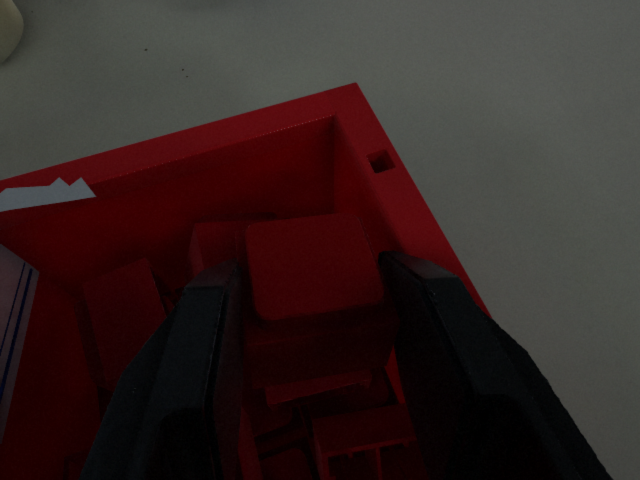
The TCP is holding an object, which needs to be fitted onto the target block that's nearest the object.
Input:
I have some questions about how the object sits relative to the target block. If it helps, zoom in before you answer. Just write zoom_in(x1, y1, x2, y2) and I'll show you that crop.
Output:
zoom_in(140, 190, 430, 480)
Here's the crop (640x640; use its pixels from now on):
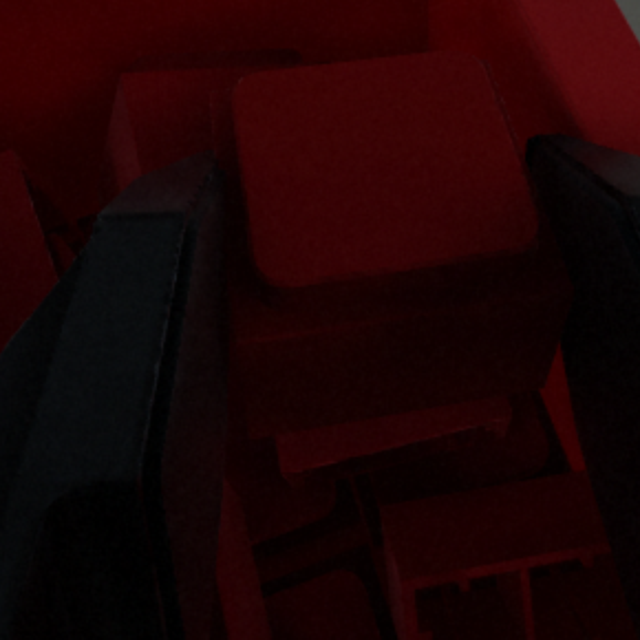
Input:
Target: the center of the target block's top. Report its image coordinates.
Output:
(381, 373)
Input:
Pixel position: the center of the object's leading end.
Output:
(374, 286)
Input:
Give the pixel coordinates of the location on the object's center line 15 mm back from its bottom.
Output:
(376, 206)
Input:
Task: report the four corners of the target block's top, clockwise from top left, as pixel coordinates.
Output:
(255, 333), (474, 280), (514, 415), (279, 476)
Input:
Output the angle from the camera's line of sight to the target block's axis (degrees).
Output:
14
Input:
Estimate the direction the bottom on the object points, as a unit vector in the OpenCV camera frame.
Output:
[-0.04, 0.68, 0.73]
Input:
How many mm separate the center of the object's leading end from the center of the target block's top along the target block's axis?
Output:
Hard to tell when looking along the axis: about 15 to 29 mm. A side view would help.
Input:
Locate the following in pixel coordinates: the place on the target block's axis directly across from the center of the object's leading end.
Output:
(372, 318)
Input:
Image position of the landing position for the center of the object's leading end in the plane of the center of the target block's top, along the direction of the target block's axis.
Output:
(382, 346)
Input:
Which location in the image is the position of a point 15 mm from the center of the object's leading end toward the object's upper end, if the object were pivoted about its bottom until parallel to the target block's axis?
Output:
(366, 237)
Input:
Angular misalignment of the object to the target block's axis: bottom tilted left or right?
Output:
left
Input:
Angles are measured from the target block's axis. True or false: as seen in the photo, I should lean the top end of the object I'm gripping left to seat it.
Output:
True
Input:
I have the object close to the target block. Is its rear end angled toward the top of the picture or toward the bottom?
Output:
Top
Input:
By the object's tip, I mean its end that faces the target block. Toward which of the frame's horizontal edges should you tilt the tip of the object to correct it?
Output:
Toward the top edge
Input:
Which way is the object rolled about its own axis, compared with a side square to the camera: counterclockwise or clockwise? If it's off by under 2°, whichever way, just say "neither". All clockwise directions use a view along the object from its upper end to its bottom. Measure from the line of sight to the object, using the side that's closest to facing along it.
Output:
counterclockwise
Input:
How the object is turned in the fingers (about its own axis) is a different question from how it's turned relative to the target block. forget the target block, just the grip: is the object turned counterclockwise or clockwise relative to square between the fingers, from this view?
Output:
counterclockwise
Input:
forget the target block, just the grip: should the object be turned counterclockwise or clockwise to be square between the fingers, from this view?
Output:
clockwise
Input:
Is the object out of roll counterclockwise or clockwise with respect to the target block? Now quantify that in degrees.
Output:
2° clockwise
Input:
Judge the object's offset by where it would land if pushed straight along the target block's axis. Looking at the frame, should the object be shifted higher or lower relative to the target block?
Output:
Lower
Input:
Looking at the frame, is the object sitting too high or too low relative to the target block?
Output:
Too high
